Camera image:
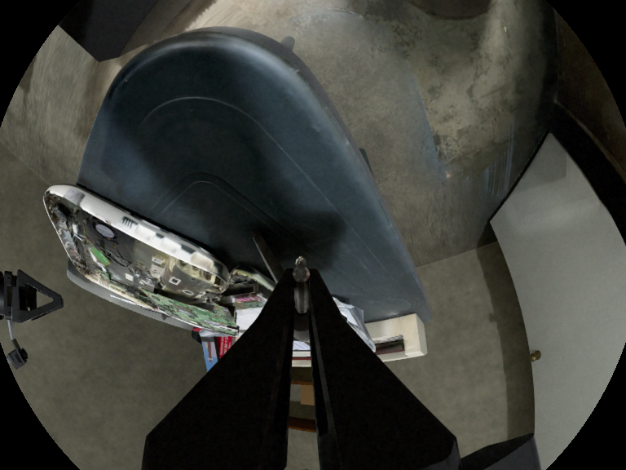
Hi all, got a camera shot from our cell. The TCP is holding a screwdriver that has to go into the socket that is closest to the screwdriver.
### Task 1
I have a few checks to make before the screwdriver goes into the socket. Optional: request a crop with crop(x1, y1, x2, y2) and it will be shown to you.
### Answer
crop(250, 250, 350, 350)
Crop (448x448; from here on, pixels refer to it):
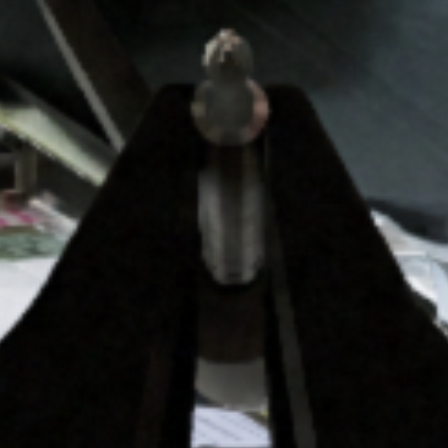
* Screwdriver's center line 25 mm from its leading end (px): (232, 215)
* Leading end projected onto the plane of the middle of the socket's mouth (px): (233, 259)
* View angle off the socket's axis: 16°
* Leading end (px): (233, 258)

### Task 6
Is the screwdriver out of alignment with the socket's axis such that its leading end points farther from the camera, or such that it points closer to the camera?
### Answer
Farther

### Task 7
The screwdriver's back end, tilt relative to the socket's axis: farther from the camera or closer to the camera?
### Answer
Closer

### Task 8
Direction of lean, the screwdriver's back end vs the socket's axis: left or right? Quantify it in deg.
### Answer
3° right

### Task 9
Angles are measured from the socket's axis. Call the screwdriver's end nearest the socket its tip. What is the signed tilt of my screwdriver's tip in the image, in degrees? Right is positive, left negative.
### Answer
-3°
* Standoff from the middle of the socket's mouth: 0 mm
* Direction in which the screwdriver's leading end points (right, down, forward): [-0.04, 0.50, 0.87]
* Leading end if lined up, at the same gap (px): (228, 256)
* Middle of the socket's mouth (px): (229, 257)

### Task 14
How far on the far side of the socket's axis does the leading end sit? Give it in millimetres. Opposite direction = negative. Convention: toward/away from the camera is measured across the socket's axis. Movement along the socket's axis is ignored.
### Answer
0
